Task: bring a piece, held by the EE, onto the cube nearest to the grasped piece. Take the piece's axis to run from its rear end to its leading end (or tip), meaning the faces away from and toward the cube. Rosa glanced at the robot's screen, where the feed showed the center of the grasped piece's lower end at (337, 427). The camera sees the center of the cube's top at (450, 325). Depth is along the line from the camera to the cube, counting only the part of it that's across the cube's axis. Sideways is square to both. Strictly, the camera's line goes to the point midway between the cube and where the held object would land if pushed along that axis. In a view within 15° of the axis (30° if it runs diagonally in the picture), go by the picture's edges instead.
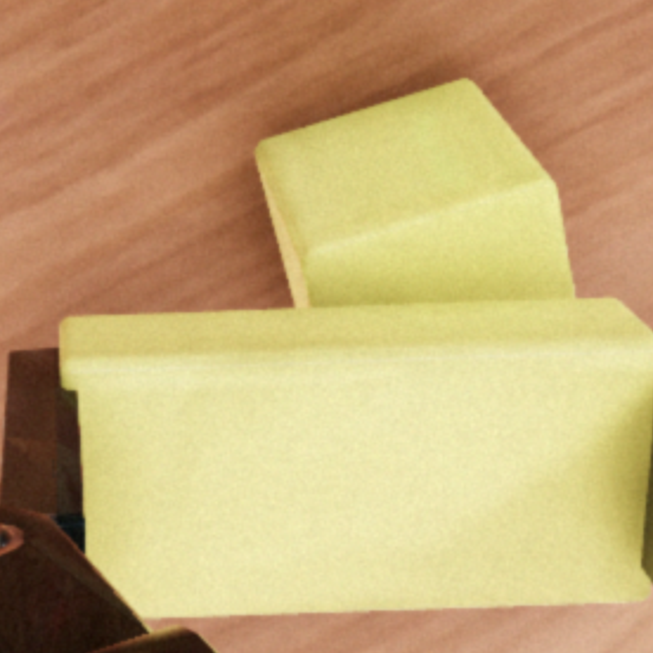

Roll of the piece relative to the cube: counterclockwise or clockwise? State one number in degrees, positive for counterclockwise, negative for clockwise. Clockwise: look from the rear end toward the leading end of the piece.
-16
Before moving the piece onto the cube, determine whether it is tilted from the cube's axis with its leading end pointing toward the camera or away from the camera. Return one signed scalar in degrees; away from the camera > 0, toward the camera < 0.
11
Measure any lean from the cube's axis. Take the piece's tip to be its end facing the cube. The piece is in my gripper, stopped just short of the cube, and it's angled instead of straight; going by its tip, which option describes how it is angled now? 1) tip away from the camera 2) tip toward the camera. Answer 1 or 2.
1
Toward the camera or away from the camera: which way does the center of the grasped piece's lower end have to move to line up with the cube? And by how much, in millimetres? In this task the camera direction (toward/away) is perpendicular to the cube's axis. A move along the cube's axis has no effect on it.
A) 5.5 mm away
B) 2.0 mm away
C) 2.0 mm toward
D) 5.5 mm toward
C
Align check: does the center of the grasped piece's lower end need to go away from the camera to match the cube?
No
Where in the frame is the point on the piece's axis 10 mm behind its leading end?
(354, 466)
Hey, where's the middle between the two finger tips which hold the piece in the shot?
(332, 400)
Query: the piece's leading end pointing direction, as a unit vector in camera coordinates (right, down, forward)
[-0.02, -0.25, 0.97]
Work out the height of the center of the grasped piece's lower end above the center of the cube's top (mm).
6.5 mm
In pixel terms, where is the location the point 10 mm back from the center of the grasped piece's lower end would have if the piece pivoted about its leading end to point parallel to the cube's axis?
(357, 483)
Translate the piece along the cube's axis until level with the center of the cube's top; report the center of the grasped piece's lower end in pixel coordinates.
(325, 394)
